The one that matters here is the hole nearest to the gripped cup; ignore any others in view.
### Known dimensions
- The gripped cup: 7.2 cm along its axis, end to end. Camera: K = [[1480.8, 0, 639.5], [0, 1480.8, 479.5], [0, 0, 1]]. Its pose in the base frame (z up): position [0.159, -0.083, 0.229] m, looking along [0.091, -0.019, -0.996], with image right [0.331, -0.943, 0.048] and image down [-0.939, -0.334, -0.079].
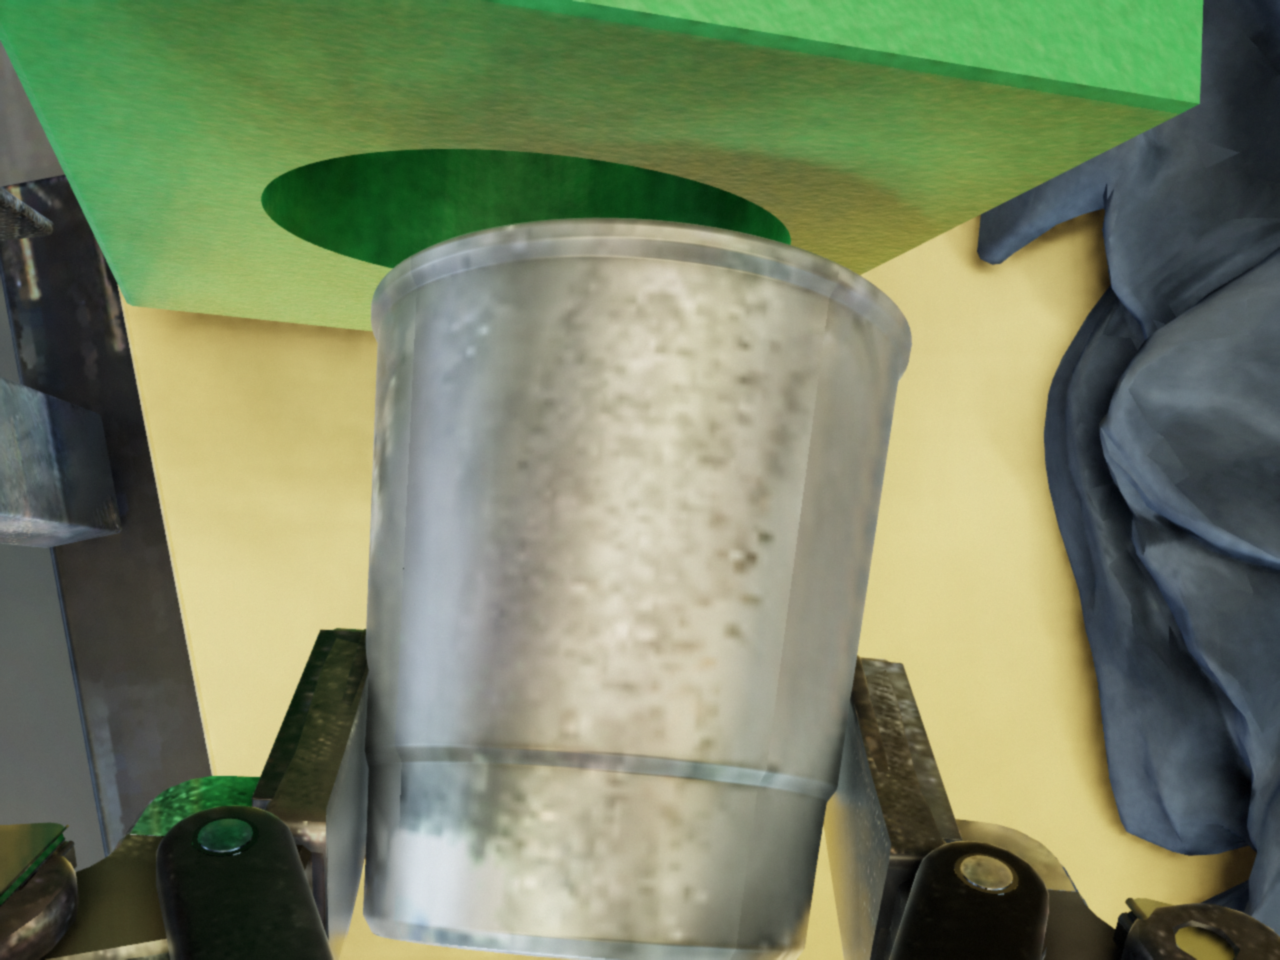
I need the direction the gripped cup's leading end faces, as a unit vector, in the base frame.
[0.95, 0.25, -0.18]
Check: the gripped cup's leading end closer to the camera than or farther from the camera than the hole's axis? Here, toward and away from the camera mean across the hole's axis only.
closer
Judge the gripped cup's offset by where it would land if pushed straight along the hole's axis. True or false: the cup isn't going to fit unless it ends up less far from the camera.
False
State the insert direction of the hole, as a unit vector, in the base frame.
[0.96, 0.27, 0.00]
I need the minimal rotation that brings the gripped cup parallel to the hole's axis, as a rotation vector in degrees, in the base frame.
[3, -10, 1]
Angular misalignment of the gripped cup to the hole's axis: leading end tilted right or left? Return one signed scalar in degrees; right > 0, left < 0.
1
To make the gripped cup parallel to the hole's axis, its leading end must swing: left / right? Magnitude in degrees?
left, 1°
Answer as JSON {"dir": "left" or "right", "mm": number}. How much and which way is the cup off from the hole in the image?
{"dir": "right", "mm": 15}
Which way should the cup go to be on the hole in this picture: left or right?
left
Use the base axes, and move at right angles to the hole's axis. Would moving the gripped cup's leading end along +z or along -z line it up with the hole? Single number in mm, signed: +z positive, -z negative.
-10
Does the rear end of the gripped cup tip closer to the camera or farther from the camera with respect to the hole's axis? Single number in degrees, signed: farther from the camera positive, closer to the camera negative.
-10
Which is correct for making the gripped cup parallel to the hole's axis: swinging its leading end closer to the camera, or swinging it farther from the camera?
closer
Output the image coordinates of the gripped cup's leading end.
(640,335)
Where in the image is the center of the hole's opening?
(528,232)
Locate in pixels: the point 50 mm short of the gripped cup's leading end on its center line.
(607,751)
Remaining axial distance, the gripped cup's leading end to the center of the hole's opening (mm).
14 mm
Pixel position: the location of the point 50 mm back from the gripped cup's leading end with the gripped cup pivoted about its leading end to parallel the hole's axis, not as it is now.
(613,750)
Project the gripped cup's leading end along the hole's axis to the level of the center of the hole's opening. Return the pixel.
(647,221)
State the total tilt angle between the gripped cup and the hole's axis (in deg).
11°
